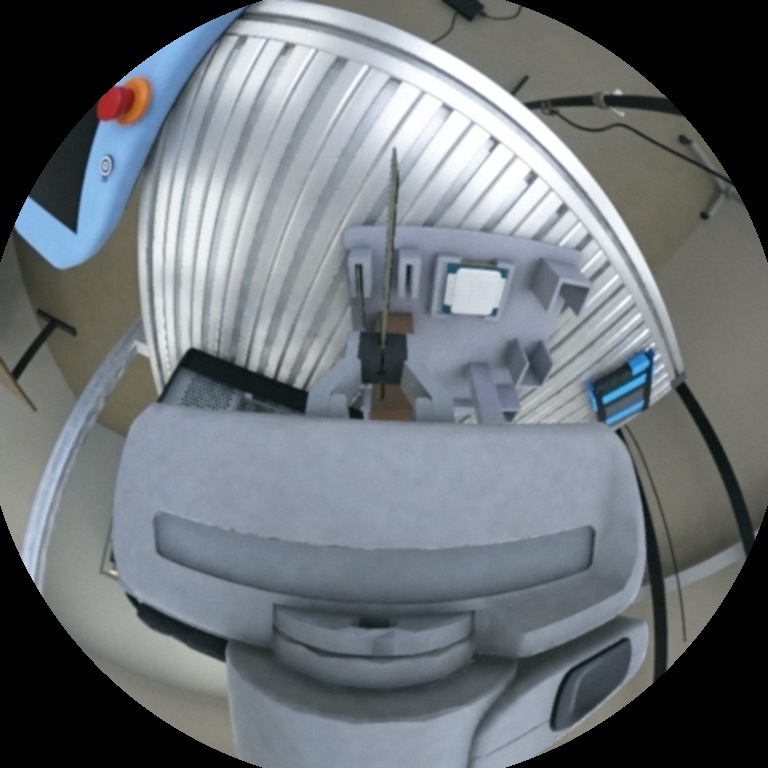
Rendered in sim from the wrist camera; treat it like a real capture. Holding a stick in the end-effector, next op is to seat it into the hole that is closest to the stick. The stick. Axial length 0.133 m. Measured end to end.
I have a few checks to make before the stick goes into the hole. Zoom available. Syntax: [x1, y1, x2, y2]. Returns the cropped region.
[210, 230, 480, 500]
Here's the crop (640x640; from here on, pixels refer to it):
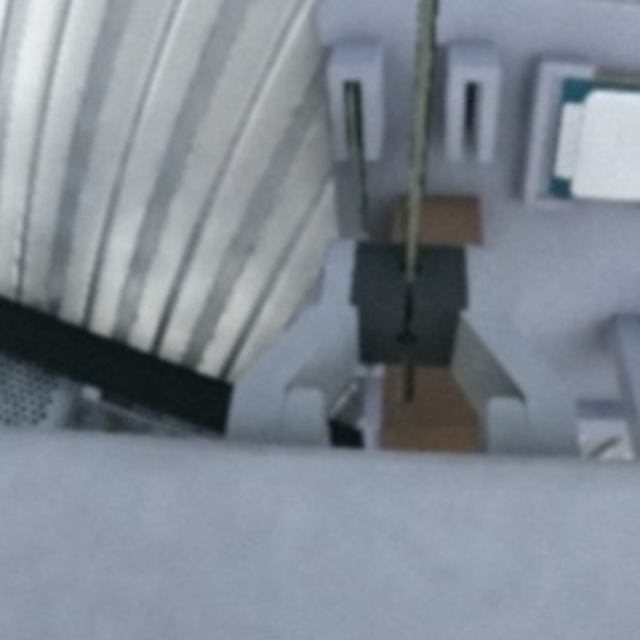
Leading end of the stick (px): (401, 384)
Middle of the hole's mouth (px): (409, 360)
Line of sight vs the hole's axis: 41.1°
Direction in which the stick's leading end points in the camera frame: [-0.04, 0.52, 0.85]
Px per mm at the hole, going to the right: 3.4
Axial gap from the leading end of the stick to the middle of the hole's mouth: 10 mm
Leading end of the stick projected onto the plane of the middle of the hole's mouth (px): (402, 407)
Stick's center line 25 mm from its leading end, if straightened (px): (400, 317)
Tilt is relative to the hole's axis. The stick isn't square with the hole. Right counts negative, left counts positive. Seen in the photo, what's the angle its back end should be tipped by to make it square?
2.5°
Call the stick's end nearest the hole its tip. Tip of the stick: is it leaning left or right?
Left.
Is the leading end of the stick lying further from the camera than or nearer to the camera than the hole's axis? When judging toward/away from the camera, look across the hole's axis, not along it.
Nearer
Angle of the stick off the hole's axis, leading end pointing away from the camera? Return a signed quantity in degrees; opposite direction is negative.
9.1
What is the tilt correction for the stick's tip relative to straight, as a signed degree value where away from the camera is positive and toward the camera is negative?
-9.1°
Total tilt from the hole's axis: 9.5°
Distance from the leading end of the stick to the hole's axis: 17 mm
